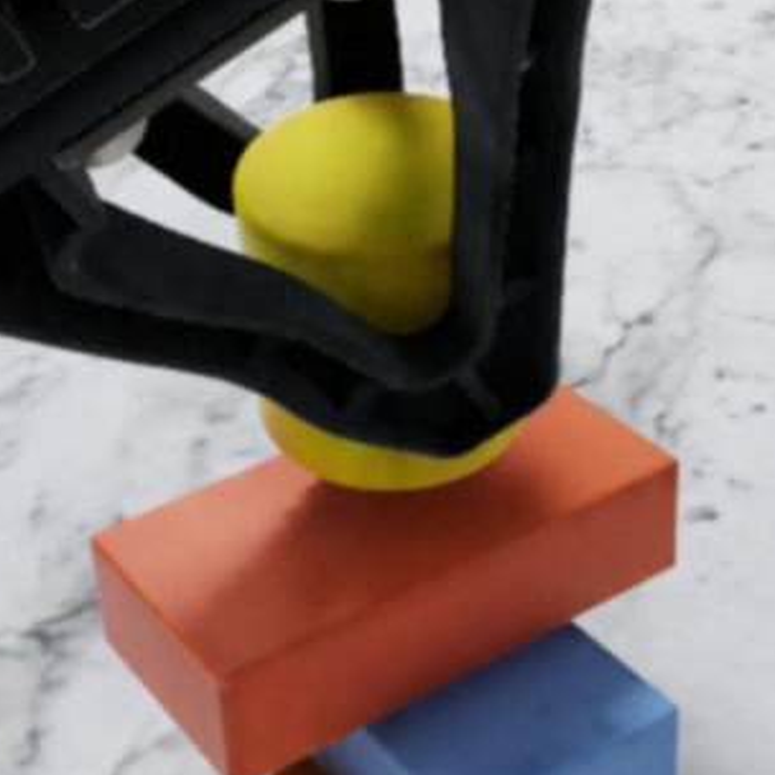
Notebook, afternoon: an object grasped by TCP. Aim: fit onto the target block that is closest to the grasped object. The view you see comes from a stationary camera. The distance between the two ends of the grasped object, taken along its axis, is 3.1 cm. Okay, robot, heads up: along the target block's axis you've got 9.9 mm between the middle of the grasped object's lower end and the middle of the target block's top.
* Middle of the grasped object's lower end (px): (392, 398)
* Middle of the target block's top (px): (386, 496)
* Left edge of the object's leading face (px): (257, 405)
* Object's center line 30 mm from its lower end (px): (381, 175)
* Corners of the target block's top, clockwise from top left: (84, 534), (517, 350), (684, 459), (219, 684)
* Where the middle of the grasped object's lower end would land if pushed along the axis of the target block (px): (397, 472)
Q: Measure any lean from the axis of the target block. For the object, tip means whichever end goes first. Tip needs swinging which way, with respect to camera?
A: Toward the camera.
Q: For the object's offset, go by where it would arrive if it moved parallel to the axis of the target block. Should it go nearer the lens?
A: Yes
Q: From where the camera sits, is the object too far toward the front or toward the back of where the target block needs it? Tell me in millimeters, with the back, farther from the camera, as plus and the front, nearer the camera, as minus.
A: +4.5 mm
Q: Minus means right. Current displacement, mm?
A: -1.4 mm
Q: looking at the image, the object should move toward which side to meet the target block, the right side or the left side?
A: the left side
